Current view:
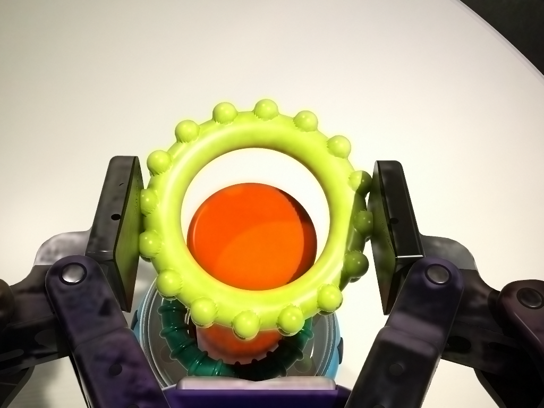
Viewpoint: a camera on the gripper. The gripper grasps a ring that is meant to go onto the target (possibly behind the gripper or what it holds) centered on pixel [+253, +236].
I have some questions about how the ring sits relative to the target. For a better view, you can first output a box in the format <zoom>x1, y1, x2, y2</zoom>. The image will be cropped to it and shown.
<zoom>80, 0, 400, 320</zoom>
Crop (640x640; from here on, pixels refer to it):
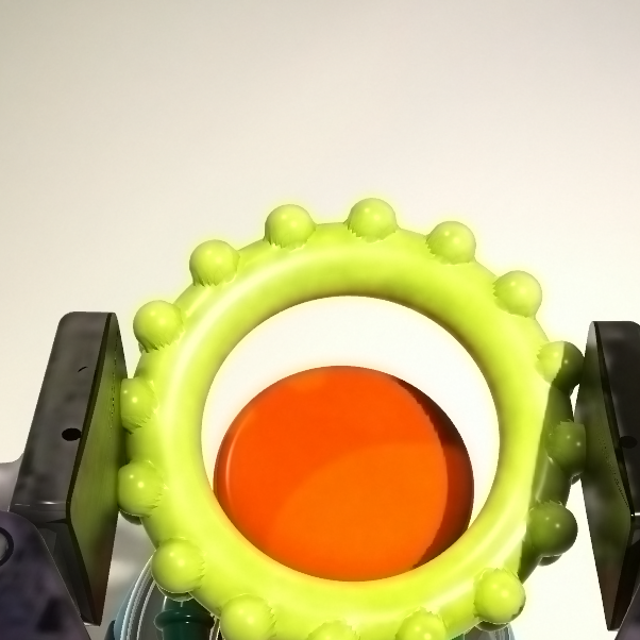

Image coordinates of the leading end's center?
(350, 446)

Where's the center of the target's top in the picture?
(345, 473)

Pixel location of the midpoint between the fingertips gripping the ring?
(352, 336)

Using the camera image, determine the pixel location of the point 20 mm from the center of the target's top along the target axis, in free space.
(354, 416)

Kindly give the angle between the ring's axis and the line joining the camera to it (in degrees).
13 degrees

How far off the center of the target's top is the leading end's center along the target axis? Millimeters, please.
10.1 mm

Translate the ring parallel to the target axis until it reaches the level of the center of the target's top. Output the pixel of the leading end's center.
(346, 474)

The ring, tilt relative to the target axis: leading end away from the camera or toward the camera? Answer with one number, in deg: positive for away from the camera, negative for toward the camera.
12

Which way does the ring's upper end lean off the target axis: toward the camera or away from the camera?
toward

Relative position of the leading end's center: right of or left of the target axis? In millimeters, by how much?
right, 0.1 mm

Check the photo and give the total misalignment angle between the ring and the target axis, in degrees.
12 degrees
